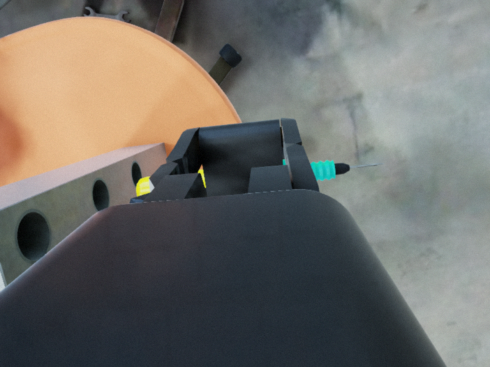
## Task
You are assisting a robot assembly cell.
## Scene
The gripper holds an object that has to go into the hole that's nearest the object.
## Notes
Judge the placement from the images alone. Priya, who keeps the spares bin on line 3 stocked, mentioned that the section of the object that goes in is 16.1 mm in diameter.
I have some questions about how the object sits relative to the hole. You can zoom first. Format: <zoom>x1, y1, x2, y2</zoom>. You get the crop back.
<zoom>60, 160, 160, 260</zoom>
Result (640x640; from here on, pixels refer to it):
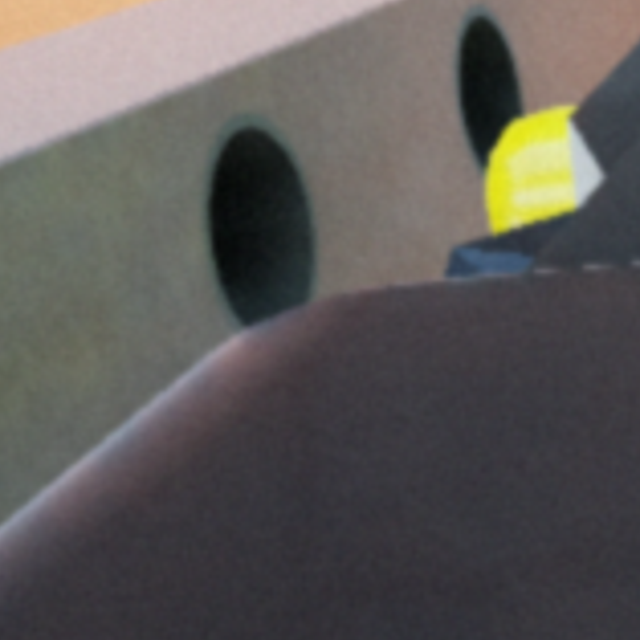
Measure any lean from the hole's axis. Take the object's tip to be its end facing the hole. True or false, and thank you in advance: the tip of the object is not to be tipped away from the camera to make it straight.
True
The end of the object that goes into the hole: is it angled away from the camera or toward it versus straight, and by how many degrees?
Away from the camera, 2°
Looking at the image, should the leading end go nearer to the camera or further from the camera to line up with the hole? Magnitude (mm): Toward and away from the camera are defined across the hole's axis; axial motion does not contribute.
4 mm further
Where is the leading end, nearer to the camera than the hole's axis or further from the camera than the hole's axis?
Nearer
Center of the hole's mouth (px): [263, 233]
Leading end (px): [505, 205]
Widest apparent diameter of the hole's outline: 215 px
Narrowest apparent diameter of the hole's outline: 101 px
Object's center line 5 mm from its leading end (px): [561, 198]
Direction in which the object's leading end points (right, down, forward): [-0.99, 0.11, 0.09]
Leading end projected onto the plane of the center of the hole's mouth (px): [242, 236]
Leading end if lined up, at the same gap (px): [521, 203]
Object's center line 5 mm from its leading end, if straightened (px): [562, 198]
